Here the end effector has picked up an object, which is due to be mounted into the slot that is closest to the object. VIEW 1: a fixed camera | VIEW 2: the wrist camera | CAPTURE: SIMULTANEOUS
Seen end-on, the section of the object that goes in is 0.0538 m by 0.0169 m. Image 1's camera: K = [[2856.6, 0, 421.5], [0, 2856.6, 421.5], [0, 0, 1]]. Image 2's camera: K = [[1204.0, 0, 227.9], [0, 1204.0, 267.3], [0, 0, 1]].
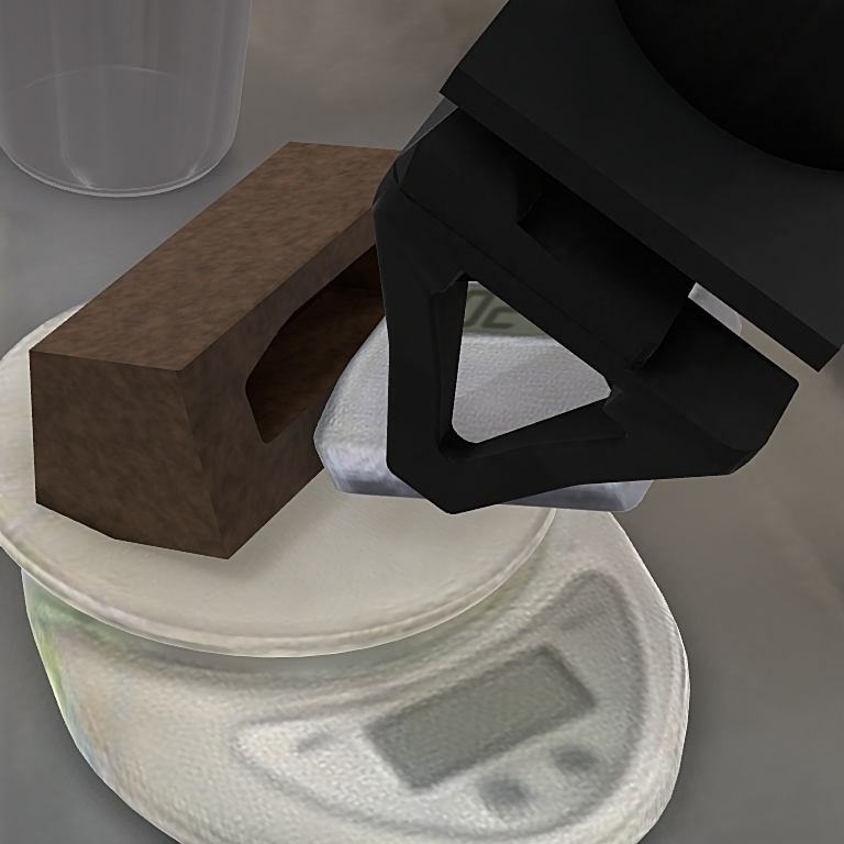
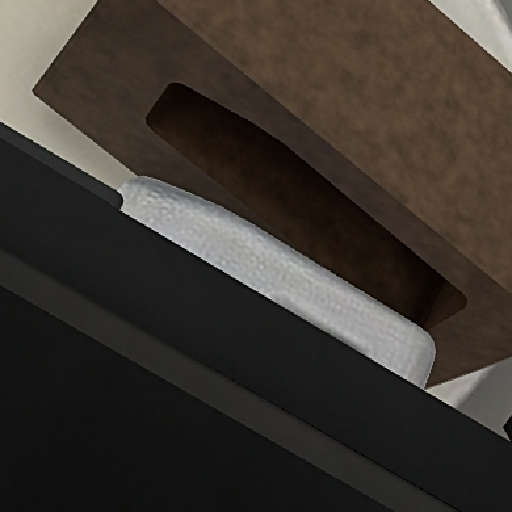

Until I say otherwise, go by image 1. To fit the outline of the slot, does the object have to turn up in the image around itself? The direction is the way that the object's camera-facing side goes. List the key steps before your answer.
Across its leading end, its midline runs from [366, 330] to [392, 404]
Matched to the slot, that would run from [369, 327] to [390, 407]
So it's rolled about 7° down in the image
Final answer: yes

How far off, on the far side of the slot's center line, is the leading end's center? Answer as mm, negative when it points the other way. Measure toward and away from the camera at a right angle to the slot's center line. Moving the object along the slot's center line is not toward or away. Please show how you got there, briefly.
Image 1: leading end at [379, 368], slot at [336, 328]
Image 2: leading end at [279, 268], slot at [307, 211]
Let g be the gap along the axis, d the offset away from image 1's camera, and s the offset downward in image 1
s ≈ 6.1 mm
In image 1 it looks 8.4 mm out along the axis: 0.82 g + 0.57 d = 8.4
In image 2 it looks 0.6 mm across the axis (right is positive): 0.65 d - 0.76 s = 0.6
Solving: g = 4.6 mm, d = 8.1 mm
Final answer: 8.1

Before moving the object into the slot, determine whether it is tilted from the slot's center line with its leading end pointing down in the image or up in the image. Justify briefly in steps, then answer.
Leading end at [379, 368]
30 mm back along its center line: [528, 375]
If it were straight, that would be at [523, 387]
The difference has a component of 11.8 px up in the image
At about 5.82 px/mm, that's 11.8 / 5.82 = 2.0 mm
Its back end leans asin(2.0 / 30) = 4° that way, so its leading end points down in the image
Final answer: down

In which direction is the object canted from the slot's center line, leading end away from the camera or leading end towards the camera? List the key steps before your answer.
If it were straight, the object would be seen about 56° from end-on
It's seen about 59° from end-on
Its back end leans 59 - 56 = 3° away from the camera, so its leading end points towards the camera
Final answer: towards

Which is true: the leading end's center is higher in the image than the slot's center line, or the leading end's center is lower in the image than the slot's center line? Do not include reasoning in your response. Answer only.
lower

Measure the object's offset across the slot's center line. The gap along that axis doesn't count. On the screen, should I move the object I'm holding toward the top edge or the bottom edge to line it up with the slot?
top

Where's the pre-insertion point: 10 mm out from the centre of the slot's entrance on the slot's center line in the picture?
[383, 333]

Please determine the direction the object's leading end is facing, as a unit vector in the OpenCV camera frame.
[-0.86, -0.05, 0.50]

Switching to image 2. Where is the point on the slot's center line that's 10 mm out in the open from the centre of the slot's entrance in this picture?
[278, 262]

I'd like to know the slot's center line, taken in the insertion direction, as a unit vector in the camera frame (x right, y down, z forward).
[0.45, -0.74, 0.50]

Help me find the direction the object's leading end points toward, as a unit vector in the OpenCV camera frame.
[0.37, -0.77, 0.51]

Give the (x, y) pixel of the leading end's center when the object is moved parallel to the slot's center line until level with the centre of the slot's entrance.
[292, 245]

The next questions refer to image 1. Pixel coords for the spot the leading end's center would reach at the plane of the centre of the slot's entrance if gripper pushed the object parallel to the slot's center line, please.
[357, 365]
